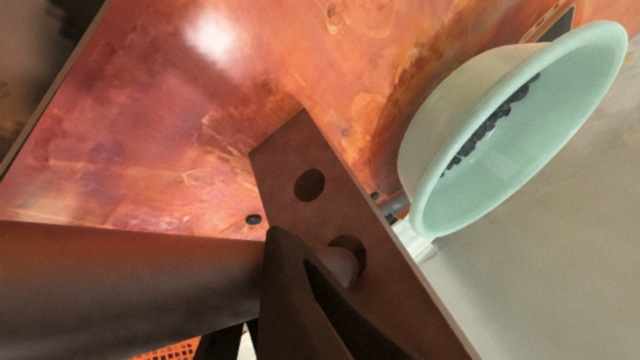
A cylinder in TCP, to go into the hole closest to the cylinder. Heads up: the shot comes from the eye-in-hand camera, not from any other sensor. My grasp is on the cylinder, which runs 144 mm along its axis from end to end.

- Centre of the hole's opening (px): (344, 257)
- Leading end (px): (339, 267)
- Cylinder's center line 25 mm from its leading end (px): (320, 270)
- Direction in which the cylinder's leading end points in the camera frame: [0.44, 0.27, 0.85]
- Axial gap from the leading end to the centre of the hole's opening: 4 mm
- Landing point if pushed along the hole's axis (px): (342, 269)
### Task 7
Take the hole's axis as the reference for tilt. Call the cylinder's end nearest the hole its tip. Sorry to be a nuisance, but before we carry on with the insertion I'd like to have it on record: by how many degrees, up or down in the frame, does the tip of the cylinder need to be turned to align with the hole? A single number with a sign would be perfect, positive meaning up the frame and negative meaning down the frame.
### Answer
-9°
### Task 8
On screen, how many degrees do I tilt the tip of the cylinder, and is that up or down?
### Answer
9°, down
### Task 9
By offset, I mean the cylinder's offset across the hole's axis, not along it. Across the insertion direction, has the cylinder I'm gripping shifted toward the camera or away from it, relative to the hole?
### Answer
It has shifted toward the camera.
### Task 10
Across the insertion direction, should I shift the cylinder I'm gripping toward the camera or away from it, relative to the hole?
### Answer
I should shift it away from the camera.
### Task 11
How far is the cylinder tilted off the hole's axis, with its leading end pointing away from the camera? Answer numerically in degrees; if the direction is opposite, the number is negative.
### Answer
7
